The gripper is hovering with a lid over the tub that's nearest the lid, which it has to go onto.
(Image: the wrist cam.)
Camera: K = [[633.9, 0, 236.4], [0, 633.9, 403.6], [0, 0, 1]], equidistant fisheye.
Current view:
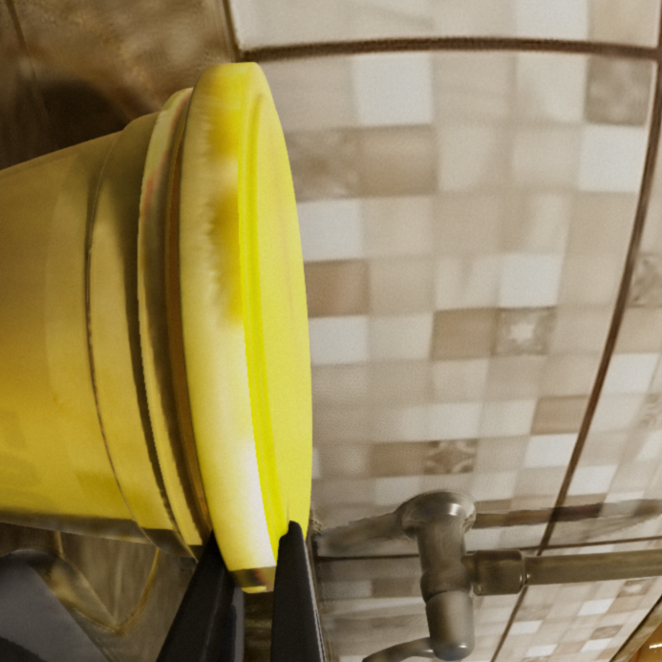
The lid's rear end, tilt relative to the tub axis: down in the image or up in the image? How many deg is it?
0.0°

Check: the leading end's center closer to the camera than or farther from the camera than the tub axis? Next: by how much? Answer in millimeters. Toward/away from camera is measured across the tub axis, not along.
5 mm closer

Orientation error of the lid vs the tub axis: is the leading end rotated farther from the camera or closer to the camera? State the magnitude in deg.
0.2° closer

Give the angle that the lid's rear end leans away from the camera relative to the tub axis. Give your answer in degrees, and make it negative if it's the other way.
0.2

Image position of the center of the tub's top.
(235, 330)

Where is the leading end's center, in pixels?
(248, 327)

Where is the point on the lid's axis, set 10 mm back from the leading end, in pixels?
(292, 324)

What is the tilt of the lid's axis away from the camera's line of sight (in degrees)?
80.8

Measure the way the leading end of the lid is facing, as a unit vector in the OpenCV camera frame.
[-0.98, 0.05, 0.18]

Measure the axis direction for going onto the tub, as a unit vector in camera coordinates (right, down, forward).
[-0.98, 0.05, 0.19]

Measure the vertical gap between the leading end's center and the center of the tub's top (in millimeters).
4

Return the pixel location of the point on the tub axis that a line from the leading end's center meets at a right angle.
(252, 329)

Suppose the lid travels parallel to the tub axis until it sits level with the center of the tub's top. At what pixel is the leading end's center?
(231, 328)

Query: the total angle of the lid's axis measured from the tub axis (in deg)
0.2
